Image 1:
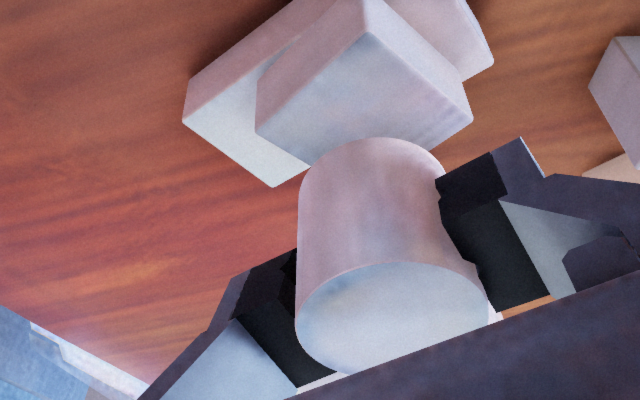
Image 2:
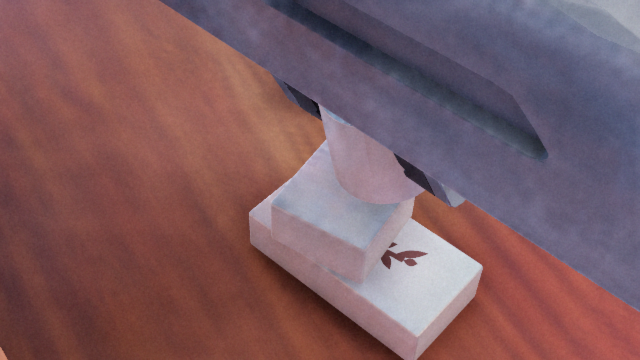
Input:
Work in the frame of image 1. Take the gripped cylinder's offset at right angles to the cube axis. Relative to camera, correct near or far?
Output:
Near
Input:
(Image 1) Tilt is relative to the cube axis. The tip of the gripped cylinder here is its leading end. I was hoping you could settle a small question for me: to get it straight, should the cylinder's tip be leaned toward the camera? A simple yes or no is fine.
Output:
Yes
